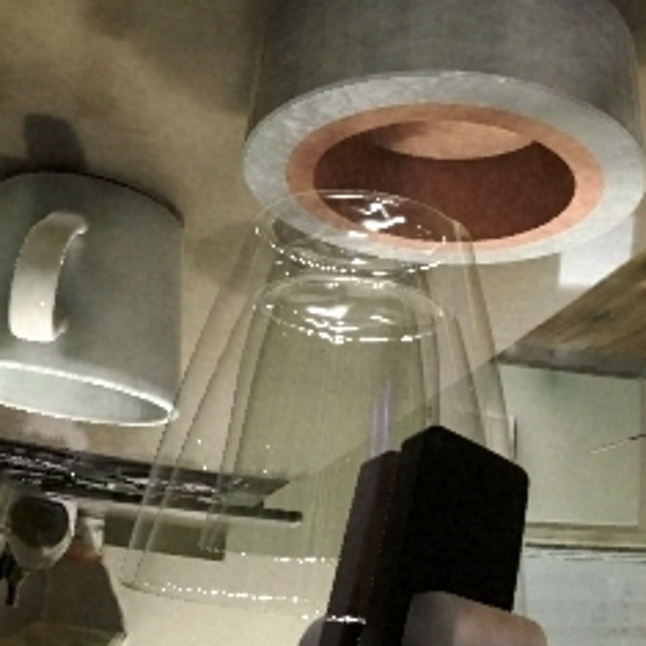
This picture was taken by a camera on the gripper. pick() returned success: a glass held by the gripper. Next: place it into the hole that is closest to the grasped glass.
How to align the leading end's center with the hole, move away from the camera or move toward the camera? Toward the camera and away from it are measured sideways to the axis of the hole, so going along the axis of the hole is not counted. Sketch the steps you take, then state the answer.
Leading end at (358, 234), hole at (443, 189)
Gap along the axis ≈ 16.6 mm
Pushed straight in, it lands at (364, 164)
Its miss has a component of 20.1 px toward the camera
Scale that way ≈ 2.09 px/mm
Offset = 20.1 / 2.09 = 9.6 mm
Answer: away
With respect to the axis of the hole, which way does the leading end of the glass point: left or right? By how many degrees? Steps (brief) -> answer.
Leading end at (358, 234)
50 mm back along its center line: (338, 475)
If it were straight, that would be at (337, 475)
The difference has a component of 1.5 px right
At about 5.23 px/mm, that's 1.5 / 5.23 = 0.3 mm
Its rear end leans asin(0.3 / 50) = 0° that way
Answer: 0 degrees
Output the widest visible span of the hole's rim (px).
263 px
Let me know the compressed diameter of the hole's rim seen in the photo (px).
121 px
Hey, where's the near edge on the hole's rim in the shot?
(454, 120)
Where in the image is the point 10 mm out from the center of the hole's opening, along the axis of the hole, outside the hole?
(442, 230)
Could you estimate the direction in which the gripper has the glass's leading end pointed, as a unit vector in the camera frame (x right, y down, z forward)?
[0.09, -0.93, 0.35]
